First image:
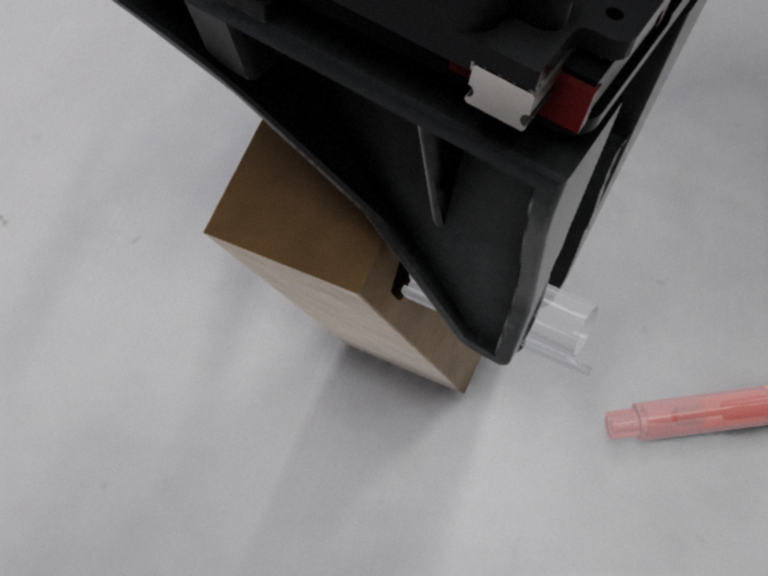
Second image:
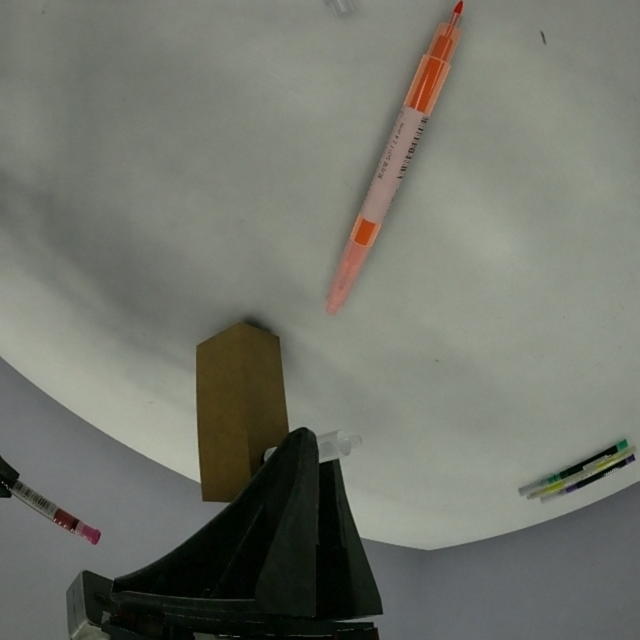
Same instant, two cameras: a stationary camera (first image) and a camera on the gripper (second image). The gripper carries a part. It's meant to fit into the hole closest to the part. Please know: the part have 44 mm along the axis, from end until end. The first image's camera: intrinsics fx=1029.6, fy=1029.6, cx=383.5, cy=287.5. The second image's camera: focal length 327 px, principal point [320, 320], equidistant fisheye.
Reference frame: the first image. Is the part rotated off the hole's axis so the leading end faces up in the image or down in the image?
up
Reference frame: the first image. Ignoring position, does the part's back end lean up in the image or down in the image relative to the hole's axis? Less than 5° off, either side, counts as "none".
none
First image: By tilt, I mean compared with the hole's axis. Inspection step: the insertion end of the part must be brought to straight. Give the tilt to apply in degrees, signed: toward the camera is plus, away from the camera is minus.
-3.3°
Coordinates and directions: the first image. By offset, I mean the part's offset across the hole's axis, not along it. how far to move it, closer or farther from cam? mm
closer, 1.9 mm
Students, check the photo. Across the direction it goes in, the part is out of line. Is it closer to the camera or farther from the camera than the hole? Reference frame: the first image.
Farther
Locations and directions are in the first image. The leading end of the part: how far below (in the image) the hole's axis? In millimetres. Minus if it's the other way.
0.5
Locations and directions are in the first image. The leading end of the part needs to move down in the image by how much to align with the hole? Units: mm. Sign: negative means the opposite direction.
-0.5
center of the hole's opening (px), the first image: [413, 259]
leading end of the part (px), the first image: [418, 264]
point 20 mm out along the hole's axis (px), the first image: [494, 290]
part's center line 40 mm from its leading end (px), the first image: [584, 339]
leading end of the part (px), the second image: [274, 460]
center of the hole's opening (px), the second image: [274, 464]
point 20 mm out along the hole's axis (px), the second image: [306, 460]
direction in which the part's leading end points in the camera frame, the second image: [-0.82, 0.41, 0.41]
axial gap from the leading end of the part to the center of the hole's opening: 0.8 mm
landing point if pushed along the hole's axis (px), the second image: [273, 460]
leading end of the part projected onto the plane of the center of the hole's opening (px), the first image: [415, 263]
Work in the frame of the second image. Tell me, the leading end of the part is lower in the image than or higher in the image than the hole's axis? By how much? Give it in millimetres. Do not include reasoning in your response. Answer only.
higher, 1.9 mm
